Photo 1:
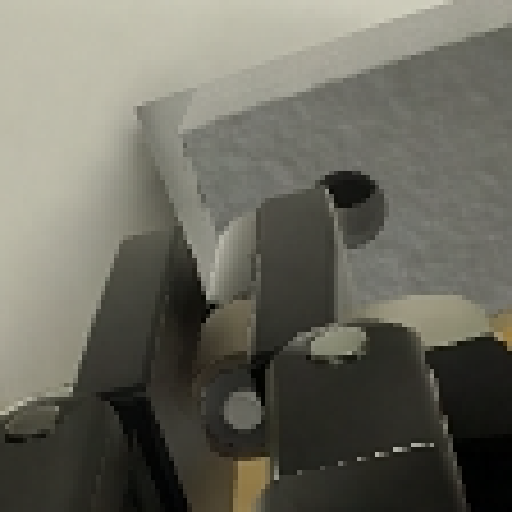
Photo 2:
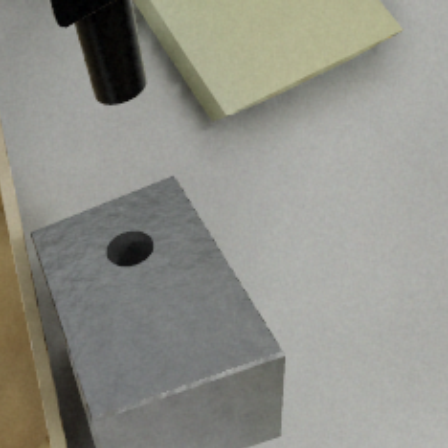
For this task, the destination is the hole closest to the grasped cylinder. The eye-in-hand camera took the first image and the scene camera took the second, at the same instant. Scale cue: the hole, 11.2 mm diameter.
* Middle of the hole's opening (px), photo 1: [346, 210]
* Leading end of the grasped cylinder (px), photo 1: [263, 254]
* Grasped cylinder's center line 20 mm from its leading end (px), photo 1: [255, 315]
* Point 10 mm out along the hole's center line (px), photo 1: [347, 229]
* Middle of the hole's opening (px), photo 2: [129, 248]
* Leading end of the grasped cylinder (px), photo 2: [120, 88]
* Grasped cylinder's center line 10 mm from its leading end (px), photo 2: [109, 41]
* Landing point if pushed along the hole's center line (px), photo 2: [146, 215]
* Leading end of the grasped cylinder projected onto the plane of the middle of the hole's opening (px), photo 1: [273, 181]

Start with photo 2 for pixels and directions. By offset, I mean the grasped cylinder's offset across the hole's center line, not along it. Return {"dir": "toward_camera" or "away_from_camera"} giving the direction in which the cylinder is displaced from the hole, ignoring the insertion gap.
{"dir": "away_from_camera"}

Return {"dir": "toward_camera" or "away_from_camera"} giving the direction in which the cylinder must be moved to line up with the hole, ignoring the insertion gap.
{"dir": "toward_camera"}

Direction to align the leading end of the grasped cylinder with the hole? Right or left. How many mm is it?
5.5 mm left

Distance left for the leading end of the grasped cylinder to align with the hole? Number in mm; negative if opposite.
+5.5

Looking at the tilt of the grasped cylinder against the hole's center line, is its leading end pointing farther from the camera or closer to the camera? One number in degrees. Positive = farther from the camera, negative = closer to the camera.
0

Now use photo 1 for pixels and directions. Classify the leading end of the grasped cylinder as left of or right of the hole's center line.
Left

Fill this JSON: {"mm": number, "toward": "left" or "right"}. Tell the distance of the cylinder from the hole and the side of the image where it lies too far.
{"mm": 10.2, "toward": "left"}

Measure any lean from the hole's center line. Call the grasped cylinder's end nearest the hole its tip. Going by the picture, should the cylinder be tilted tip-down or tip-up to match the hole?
tip-down
